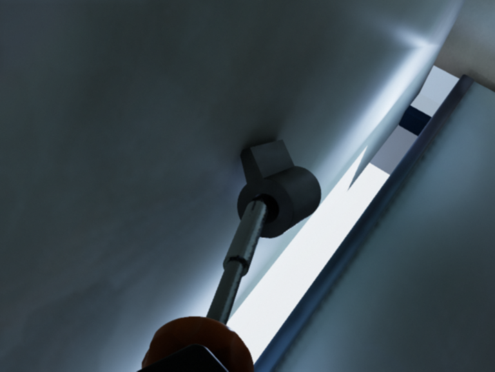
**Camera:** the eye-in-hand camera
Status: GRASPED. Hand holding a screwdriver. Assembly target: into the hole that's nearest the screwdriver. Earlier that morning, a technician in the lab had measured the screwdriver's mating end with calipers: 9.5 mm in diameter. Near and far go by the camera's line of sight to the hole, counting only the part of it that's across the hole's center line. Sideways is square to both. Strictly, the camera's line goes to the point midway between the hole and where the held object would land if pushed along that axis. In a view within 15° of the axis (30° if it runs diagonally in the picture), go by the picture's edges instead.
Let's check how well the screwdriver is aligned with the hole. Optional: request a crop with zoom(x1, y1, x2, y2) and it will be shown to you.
zoom(210, 150, 310, 250)
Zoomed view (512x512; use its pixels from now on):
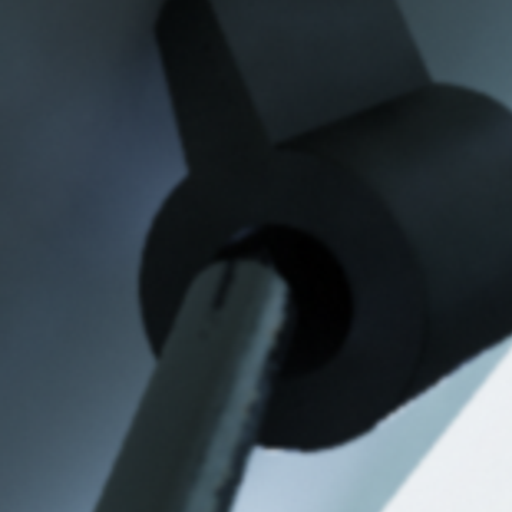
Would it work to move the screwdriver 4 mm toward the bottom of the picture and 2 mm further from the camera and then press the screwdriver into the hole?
No. Tilt the screwdriver's rear end 18° toward the top of the picture and 7° further from the camera, pivoting on its leading end. Then make that move, and slide it straight in.
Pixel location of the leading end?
(263, 253)
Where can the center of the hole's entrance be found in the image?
(278, 301)
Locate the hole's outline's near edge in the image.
(343, 269)
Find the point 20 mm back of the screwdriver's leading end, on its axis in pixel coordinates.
(225, 356)
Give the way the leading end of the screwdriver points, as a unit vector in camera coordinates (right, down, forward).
[0.17, -0.39, 0.90]
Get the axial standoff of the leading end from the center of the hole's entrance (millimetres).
3 mm
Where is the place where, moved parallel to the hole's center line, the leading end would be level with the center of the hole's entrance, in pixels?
(278, 246)
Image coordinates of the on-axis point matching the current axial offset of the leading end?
(263, 309)
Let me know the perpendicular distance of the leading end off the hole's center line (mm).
5 mm
